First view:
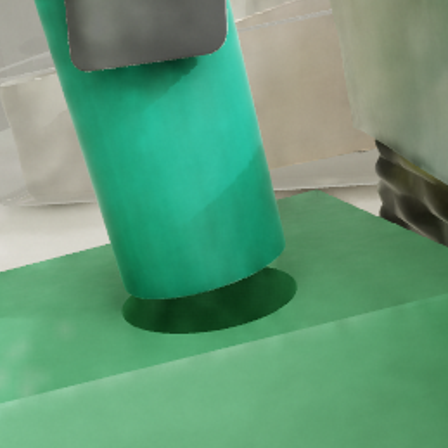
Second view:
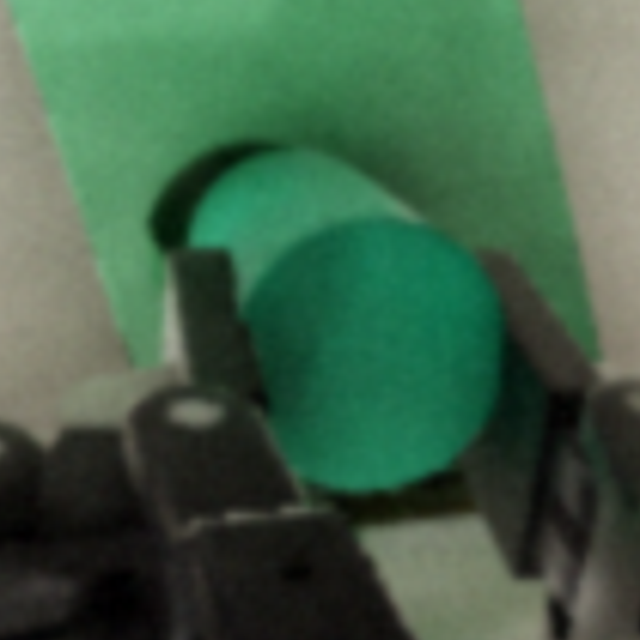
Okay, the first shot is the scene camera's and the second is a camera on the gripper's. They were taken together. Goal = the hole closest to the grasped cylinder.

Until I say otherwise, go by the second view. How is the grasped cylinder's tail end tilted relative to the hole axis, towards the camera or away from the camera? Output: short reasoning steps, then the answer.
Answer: If it were straight, the grasped cylinder would be seen about 18° from end-on
It's seen about 13° from end-on
Its tail end leans 18 - 13 = 5° towards the camera, so its leading end points away from the camera
=> towards
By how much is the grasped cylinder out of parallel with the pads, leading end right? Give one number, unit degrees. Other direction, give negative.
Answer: 1
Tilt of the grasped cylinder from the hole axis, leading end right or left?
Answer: left
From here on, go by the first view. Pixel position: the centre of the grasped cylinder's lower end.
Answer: (202, 266)
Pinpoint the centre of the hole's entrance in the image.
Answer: (206, 296)
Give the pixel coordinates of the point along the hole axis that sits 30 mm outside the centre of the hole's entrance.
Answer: (181, 126)
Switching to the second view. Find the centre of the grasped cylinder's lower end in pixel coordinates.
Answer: (289, 250)
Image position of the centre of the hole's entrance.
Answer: (251, 243)
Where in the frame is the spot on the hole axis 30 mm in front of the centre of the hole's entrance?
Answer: (271, 313)
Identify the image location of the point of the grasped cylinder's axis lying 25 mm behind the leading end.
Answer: (318, 286)
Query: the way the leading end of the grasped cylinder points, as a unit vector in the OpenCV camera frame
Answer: [0.03, -0.12, 0.99]
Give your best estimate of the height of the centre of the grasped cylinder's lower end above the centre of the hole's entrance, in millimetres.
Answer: 3.9
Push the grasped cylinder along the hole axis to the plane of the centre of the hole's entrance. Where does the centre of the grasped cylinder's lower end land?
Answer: (286, 242)
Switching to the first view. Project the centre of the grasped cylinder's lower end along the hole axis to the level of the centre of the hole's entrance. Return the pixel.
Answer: (205, 286)
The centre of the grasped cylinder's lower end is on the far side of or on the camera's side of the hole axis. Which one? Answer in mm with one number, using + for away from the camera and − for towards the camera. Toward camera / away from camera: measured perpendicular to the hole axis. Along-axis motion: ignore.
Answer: 5.1
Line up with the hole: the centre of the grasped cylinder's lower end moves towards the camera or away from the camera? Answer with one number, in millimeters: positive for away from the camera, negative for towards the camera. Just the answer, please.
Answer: -5.1
